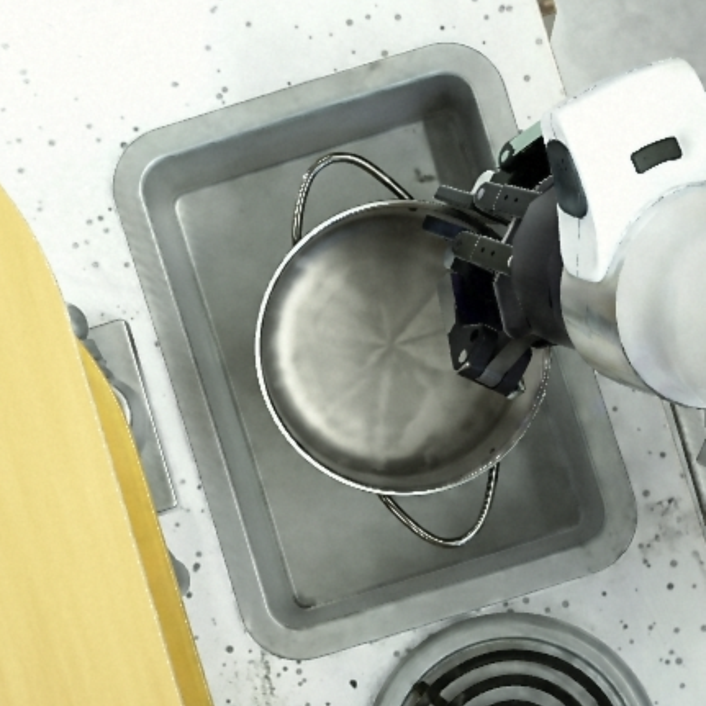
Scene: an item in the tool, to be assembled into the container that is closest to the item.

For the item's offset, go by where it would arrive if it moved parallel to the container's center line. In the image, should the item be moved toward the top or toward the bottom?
Top

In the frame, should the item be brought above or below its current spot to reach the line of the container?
Above

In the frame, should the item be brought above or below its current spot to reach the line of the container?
Above

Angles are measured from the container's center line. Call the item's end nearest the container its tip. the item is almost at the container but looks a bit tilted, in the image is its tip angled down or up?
its tip is angled up.

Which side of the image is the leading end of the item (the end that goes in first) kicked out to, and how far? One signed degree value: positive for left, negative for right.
5°

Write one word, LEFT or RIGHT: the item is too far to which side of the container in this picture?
RIGHT
